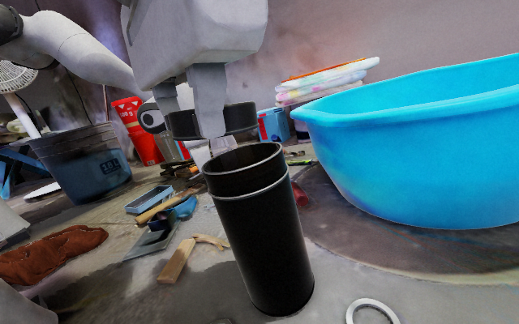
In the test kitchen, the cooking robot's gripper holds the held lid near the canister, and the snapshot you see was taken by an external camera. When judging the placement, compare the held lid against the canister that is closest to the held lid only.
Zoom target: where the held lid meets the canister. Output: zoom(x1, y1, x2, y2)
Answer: zoom(120, 20, 340, 240)
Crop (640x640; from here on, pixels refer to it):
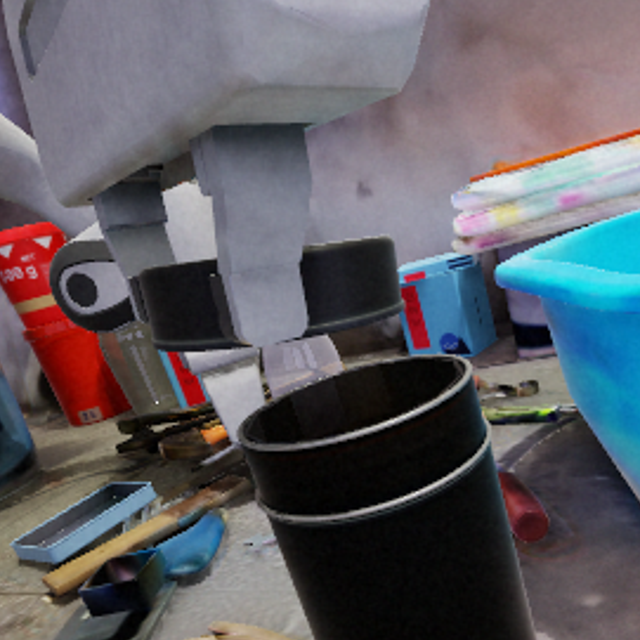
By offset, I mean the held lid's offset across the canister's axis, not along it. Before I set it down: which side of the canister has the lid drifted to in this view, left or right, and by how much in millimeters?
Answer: Left, 15.3 millimeters
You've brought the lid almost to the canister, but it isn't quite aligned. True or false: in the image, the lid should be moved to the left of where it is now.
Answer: False
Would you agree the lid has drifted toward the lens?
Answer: No
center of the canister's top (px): [353, 393]
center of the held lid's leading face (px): [283, 324]
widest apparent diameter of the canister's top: 245 px
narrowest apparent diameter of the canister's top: 65 px
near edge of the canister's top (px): [370, 428]
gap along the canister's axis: 0.0266 m
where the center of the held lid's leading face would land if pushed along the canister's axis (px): [307, 397]
